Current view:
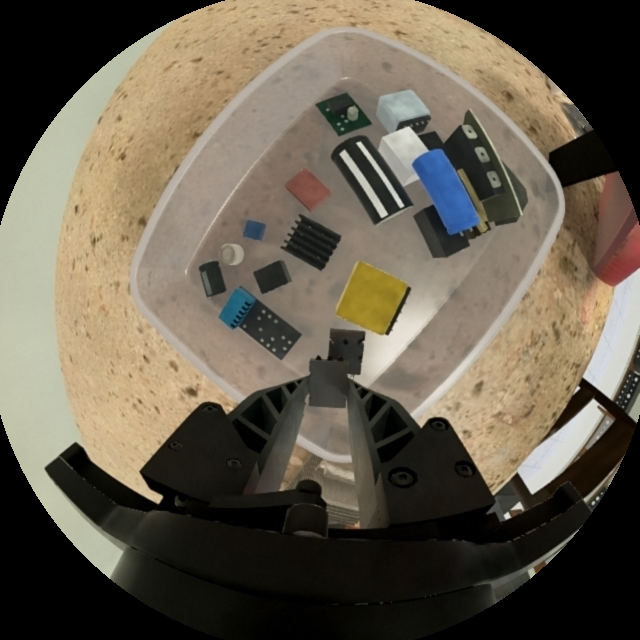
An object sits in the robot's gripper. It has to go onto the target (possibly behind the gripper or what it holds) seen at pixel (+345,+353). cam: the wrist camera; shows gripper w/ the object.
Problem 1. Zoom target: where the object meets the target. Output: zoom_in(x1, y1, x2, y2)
zoom_in(280, 300, 400, 420)
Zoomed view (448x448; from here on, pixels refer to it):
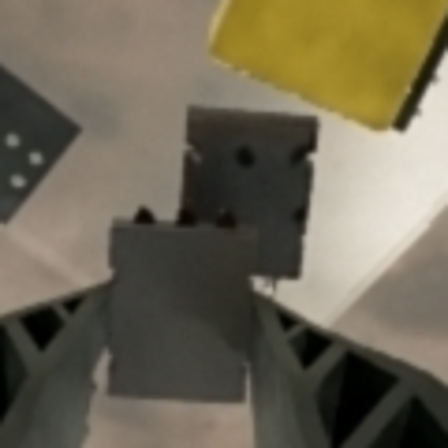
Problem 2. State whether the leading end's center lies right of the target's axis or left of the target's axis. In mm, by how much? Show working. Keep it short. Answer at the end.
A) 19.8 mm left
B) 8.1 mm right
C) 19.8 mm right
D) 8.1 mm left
Leading end at (181, 306), target at (245, 201)
Gap along the axis ≈ 13.1 mm
Pushed straight on, it lands at (187, 265)
Its miss has a component of 53.5 px left
Scale that way ≈ 6.6 px/mm
Offset = 53.5 / 6.6 = 8.1 mm
Final answer: D
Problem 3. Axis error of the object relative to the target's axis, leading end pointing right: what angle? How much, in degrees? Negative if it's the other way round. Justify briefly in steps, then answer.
Leading end at (181, 306)
10 mm back along its center line: (178, 336)
If it were straight, that would be at (176, 343)
The difference has a component of 1.6 px right
At about 7.73 px/mm, that's 1.6 / 7.73 = 0.2 mm
Its tail end leans asin(0.2 / 10) = 1° that way, so its leading end points left
Final answer: -1
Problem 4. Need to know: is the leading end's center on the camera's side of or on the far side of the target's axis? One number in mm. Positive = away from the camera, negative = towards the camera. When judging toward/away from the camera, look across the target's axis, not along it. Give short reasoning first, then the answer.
Leading end at (181, 306), target at (245, 201)
Gap along the axis ≈ 13.1 mm
Pushed straight on, it lands at (187, 265)
Its miss has a component of 68.5 px away from the camera
Scale that way ≈ 5.99 px/mm
Offset = 68.5 / 5.99 = 11.4 mm
Final answer: 11.4
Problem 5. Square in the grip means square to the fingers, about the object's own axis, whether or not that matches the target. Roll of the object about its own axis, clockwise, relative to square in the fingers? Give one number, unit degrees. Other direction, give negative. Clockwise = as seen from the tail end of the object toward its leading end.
-1
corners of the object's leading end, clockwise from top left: (114, 217), (257, 224), (244, 389), (110, 381)
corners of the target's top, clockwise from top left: (185, 113), (321, 123), (300, 282), (173, 272)
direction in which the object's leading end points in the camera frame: [0.08, -0.13, 0.99]
